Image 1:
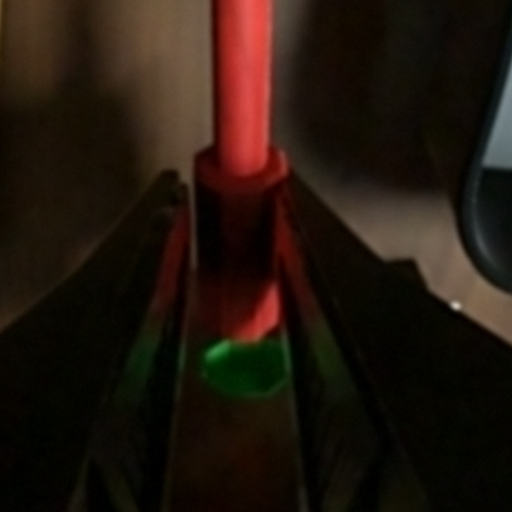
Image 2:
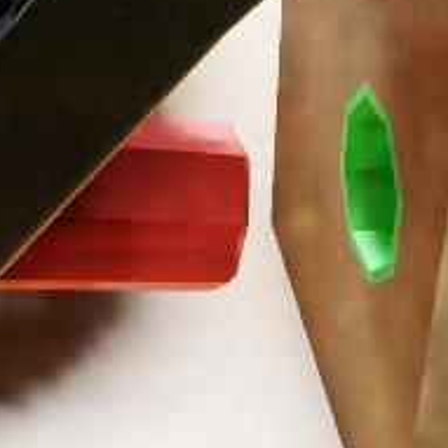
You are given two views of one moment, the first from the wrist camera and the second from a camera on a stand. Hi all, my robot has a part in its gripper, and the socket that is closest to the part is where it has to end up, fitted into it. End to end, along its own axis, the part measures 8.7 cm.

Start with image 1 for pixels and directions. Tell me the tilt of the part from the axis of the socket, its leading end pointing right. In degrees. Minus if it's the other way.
0
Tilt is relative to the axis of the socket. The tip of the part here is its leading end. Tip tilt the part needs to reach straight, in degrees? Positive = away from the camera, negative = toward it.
-10°
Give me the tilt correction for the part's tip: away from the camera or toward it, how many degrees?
Toward the camera, 10°
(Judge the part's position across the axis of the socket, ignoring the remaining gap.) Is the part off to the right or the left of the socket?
It's off to the left.
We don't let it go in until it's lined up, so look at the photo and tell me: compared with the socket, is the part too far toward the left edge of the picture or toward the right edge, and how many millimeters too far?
Toward the left edge, 2.1 mm
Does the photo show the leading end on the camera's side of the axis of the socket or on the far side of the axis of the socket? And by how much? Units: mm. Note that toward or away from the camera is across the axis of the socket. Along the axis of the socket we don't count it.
Camera's side, 0.2 mm
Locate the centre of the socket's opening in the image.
(246, 364)
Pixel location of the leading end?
(237, 315)
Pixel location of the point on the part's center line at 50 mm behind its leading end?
(240, 78)
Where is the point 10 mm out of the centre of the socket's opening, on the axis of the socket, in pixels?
(248, 327)
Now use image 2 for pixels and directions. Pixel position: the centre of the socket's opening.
(367, 184)
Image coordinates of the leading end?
(231, 207)
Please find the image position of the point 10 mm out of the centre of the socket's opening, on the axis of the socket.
(264, 192)
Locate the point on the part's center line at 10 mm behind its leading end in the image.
(115, 201)
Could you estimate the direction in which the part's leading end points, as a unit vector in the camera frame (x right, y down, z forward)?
[0.92, 0.11, 0.38]
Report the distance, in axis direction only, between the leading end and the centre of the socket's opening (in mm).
13.3 mm
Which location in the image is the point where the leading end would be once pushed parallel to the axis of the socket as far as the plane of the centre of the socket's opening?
(374, 194)
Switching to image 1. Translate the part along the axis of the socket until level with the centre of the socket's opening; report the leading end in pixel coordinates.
(235, 364)
